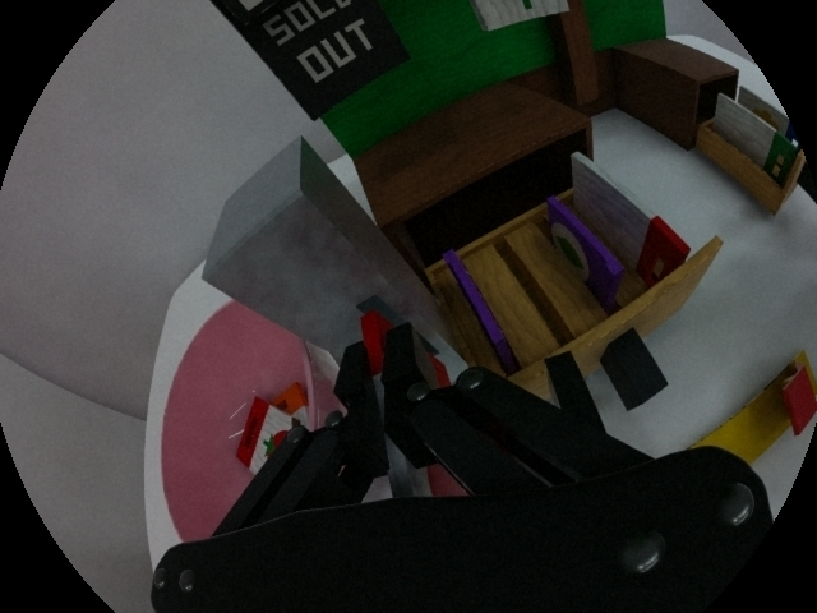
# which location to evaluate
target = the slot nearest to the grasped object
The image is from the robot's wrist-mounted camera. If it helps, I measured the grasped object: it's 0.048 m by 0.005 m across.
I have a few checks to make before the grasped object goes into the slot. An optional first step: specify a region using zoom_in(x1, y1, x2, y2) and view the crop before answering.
zoom_in(290, 270, 580, 560)
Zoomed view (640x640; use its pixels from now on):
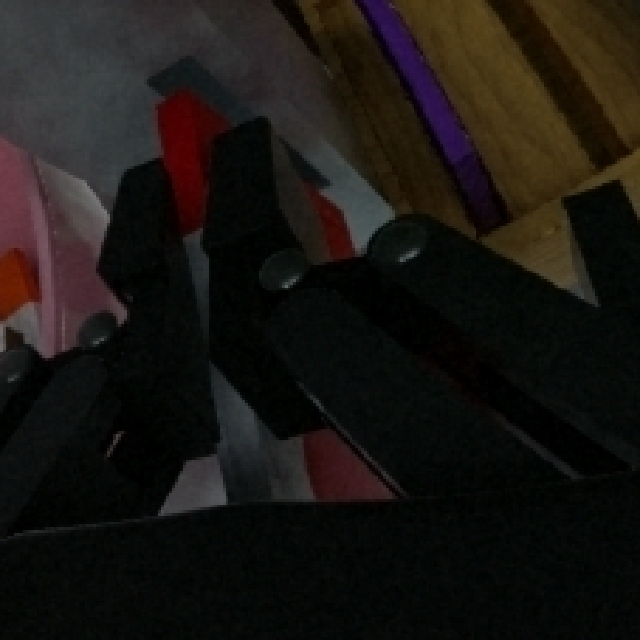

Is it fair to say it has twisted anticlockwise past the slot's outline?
Yes

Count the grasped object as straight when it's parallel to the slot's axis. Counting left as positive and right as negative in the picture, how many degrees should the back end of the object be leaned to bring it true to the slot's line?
-4.1°

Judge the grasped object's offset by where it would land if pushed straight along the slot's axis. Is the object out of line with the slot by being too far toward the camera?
No

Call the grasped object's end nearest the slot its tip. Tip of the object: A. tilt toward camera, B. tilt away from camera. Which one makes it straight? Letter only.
A

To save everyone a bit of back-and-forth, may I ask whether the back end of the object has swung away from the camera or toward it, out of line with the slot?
Toward

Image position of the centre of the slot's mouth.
[256, 143]

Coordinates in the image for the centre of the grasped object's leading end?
[265, 167]

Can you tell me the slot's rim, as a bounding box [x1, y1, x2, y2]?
[143, 54, 333, 201]

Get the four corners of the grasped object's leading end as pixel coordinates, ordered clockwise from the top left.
[153, 105], [185, 86], [342, 209], [318, 220]

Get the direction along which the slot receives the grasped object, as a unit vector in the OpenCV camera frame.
[-0.29, -0.76, 0.59]

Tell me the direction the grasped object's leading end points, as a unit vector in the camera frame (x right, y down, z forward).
[-0.22, -0.75, 0.62]

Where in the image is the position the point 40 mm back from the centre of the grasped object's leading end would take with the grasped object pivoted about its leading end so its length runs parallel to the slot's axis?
[358, 423]

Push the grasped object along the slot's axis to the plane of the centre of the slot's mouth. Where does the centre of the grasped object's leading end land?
[258, 148]

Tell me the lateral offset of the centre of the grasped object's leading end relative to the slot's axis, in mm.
2 mm
